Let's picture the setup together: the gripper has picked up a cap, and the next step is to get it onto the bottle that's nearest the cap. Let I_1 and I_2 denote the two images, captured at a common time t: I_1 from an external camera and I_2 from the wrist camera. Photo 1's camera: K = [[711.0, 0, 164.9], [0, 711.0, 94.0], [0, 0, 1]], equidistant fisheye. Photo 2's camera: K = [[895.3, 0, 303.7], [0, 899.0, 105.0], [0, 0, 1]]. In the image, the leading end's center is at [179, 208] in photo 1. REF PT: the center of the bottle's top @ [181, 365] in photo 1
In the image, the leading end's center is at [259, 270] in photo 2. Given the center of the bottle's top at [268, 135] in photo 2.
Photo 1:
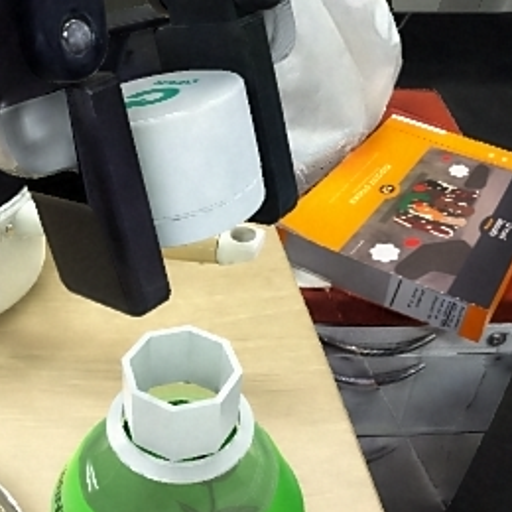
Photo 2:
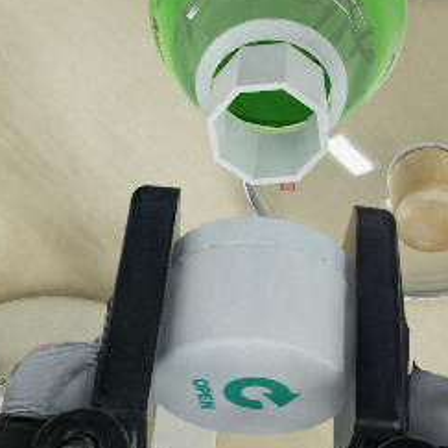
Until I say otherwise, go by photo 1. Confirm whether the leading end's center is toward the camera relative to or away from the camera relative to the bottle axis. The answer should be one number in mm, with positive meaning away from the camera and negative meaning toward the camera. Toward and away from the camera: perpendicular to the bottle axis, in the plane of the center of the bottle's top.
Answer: 0.1

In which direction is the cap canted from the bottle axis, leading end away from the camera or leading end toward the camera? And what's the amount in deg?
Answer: toward, 11°

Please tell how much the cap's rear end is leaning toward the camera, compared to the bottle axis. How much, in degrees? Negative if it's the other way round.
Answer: -11
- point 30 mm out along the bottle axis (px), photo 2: [259, 231]

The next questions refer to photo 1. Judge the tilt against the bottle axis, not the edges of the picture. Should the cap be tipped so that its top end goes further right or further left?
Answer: right

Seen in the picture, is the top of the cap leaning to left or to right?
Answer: left
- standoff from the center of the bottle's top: 39.1 mm
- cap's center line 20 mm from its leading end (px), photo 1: [155, 97]
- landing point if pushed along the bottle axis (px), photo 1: [176, 365]
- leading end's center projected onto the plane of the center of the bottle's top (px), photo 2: [270, 139]

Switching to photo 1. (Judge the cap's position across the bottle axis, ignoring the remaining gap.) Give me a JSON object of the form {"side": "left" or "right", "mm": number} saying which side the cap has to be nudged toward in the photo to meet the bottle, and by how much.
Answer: {"side": "right", "mm": 0.9}

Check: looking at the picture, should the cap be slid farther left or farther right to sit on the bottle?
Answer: Farther right
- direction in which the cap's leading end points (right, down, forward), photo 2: [0.04, -0.72, 0.69]
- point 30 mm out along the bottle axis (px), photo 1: [183, 251]
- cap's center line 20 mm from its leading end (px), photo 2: [249, 389]
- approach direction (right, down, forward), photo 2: [0.01, -0.50, 0.87]

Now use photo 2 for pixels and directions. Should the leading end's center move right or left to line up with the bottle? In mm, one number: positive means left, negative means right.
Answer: 0.5

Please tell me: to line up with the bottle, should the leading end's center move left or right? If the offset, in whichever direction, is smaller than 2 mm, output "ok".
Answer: ok

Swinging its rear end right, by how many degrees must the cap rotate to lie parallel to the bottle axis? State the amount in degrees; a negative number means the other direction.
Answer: 0
